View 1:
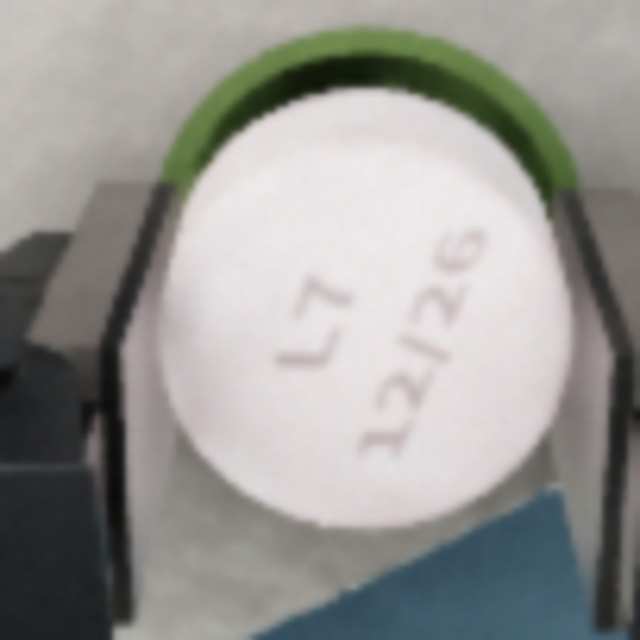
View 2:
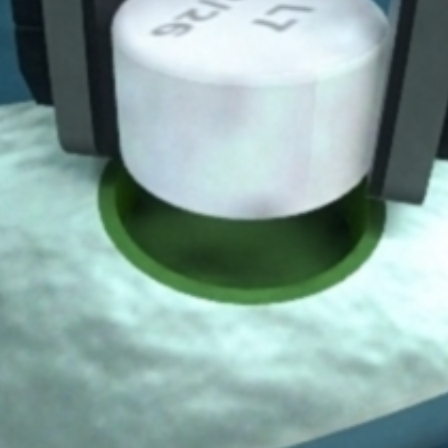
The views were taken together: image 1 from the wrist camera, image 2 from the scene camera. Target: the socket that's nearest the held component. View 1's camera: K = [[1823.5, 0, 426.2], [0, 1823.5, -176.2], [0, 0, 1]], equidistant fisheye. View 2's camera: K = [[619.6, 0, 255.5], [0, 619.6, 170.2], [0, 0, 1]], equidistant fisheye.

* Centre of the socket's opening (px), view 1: (368,245)
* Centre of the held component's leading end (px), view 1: (364,273)
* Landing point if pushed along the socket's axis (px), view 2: (243,186)
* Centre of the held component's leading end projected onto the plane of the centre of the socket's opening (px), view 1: (370,249)
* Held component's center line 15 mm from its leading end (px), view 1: (367,332)
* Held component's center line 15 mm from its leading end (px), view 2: (249,27)
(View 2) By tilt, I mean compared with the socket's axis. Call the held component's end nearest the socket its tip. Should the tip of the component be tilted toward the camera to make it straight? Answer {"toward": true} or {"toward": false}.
{"toward": false}
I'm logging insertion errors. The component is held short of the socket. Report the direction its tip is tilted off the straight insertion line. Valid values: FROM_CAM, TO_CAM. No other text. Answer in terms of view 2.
TO_CAM
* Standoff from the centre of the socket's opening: 8.5 mm
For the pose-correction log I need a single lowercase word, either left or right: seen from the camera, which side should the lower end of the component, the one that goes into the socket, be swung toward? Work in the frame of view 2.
left
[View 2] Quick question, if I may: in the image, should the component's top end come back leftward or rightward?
It should come back 4° rightward.
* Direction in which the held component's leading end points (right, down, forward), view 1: [-0.05, -0.06, 1.00]
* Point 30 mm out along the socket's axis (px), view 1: (345,343)
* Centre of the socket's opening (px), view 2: (243,188)
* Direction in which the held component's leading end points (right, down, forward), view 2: [-0.02, 0.80, 0.60]
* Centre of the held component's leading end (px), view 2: (247,136)
